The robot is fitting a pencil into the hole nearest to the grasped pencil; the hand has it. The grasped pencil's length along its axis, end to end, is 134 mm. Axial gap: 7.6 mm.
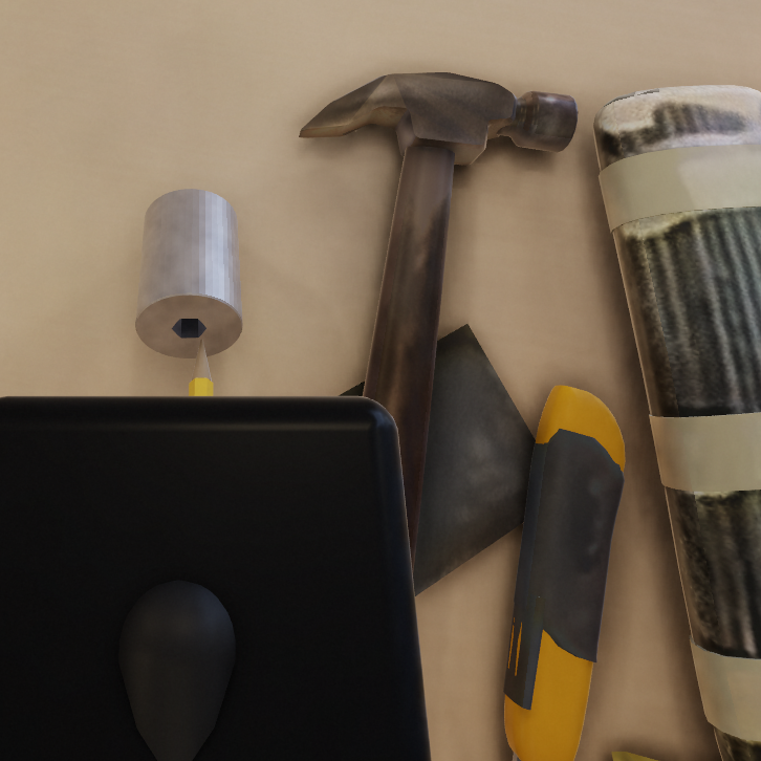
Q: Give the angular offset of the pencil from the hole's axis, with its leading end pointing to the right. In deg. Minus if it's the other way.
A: +1
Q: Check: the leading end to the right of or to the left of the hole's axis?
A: Right
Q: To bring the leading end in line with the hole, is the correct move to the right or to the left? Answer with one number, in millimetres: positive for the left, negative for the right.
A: +4.4
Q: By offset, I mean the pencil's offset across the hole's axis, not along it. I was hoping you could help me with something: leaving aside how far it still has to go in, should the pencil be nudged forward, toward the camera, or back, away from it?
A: back
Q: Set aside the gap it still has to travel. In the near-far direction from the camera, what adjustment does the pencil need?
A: Move it farther from the camera.
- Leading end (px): [201, 339]
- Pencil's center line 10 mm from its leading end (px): [201, 366]
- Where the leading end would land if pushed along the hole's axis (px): [201, 321]
